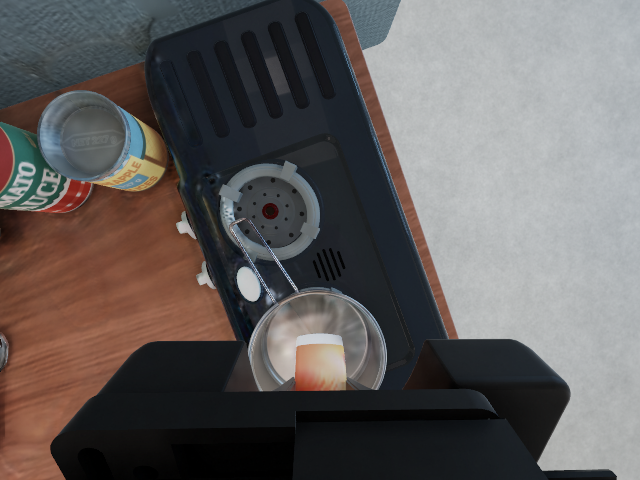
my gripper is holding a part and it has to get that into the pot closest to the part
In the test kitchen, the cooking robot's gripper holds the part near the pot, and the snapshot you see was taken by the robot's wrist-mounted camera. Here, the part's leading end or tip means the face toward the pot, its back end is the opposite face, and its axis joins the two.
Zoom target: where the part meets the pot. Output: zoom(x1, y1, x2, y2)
zoom(170, 210, 440, 480)
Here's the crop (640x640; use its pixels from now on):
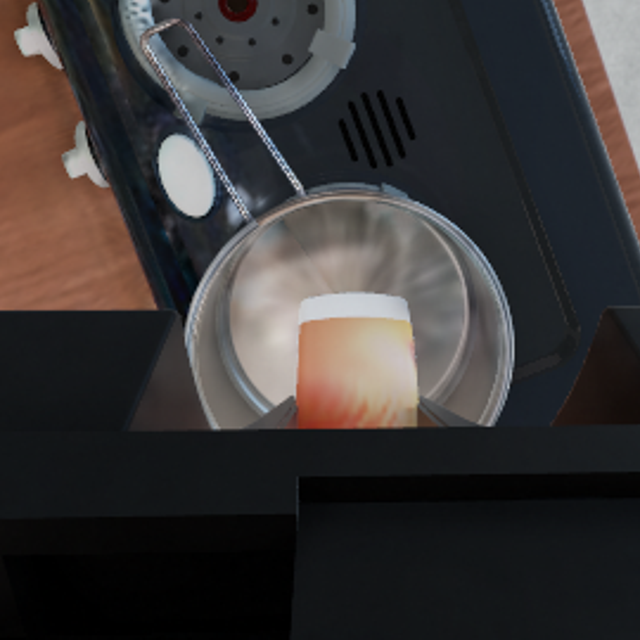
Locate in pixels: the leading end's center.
[353, 404]
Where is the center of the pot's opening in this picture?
[351, 355]
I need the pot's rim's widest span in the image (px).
312 px
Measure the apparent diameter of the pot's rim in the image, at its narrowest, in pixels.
302 px
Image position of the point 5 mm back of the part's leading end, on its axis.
[354, 415]
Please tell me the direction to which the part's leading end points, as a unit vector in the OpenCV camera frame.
[-0.03, 0.03, 1.00]
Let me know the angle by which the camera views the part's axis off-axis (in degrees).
27°
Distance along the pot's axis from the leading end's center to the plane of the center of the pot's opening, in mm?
24.4 mm
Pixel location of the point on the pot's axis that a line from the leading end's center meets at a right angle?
[353, 402]
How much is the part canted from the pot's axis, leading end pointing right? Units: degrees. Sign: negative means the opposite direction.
0
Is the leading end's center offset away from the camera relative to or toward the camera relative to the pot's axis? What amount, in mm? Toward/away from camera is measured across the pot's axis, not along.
Away, 0.5 mm
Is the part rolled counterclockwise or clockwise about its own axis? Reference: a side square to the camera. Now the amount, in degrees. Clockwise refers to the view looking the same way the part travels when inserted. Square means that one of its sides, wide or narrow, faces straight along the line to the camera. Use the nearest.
Clockwise, 3°
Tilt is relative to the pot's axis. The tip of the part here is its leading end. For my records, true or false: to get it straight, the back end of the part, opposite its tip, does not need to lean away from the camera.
False
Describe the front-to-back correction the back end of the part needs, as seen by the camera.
Leaning away from the camera
